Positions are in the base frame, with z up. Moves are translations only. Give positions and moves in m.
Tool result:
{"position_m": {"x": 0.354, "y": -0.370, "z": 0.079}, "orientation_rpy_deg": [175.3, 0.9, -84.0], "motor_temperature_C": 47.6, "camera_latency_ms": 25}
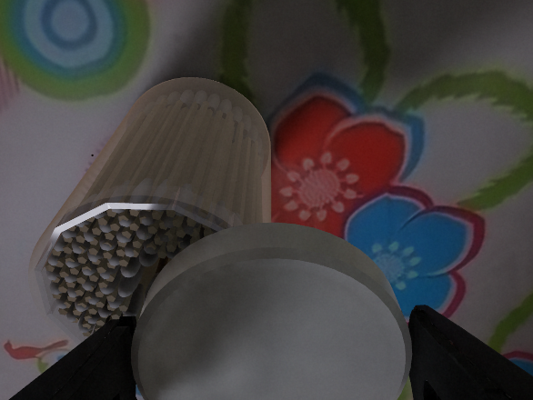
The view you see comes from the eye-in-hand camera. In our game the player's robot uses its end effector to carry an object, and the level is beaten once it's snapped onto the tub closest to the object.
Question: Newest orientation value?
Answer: [175.3, 0.9, -84.0]

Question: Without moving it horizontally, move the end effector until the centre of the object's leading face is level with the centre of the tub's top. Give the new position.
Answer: {"x": 0.354, "y": -0.370, "z": 0.073}

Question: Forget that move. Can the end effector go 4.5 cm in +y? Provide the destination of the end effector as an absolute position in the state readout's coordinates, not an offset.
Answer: {"x": 0.354, "y": -0.325, "z": 0.079}
